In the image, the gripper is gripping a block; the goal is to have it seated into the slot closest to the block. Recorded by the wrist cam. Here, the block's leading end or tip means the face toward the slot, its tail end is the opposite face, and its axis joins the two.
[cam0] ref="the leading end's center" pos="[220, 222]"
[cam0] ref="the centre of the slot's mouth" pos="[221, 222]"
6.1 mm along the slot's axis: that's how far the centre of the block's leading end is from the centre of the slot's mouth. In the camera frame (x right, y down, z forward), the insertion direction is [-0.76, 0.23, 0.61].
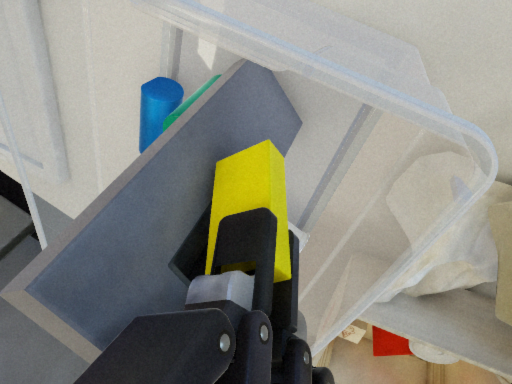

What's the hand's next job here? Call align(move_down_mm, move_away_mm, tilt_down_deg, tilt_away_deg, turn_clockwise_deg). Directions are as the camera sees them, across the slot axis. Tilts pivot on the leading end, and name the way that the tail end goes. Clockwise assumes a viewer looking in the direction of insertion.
align(-0.2, 7.0, 4, -12, 19)
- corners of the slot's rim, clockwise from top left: [237, 165], [257, 193], [201, 293], [171, 262]
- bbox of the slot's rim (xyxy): [171, 165, 257, 293]
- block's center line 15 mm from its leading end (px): [250, 212]
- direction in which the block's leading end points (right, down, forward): [-0.85, 0.32, 0.42]
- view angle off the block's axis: 58°
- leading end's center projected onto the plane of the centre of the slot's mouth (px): [210, 225]
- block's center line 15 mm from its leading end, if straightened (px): [246, 216]
